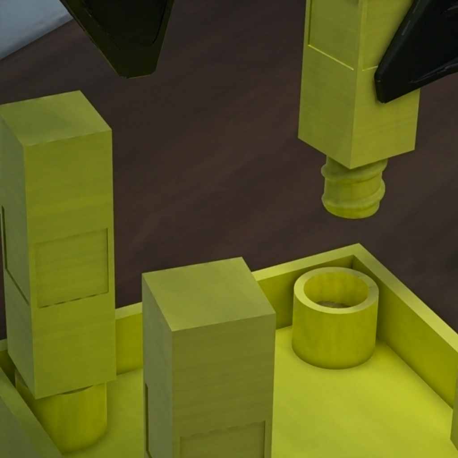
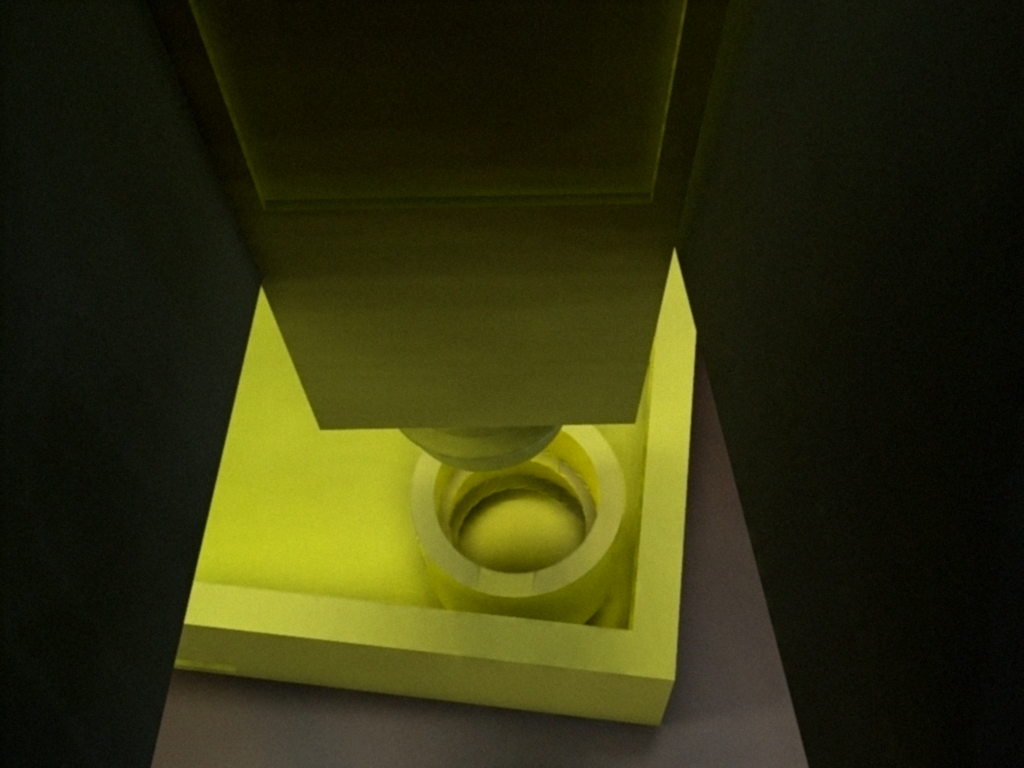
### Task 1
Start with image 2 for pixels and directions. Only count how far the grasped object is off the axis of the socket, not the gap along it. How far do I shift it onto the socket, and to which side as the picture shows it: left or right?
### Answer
3 mm to the right
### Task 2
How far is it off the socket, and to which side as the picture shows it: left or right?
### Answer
3 mm to the left
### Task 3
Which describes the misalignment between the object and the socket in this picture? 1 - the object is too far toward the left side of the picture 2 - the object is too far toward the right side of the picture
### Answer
1
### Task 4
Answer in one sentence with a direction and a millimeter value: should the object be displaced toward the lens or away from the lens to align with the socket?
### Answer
It should be displaced 2 mm away from the lens.
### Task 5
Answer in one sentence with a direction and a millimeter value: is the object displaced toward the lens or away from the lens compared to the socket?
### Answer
It is displaced 2 mm toward the lens.
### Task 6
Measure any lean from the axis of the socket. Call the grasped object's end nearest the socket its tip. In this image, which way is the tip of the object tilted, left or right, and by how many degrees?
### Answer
Left, 2 degrees
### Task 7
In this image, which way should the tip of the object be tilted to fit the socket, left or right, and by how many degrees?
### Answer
Right, 2 degrees
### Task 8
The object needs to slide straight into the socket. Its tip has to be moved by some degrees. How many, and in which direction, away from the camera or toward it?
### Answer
3 degrees, toward the camera.
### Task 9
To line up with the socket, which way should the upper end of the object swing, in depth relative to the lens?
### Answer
Away from the lens
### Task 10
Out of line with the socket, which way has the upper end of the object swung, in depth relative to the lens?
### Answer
Toward the lens
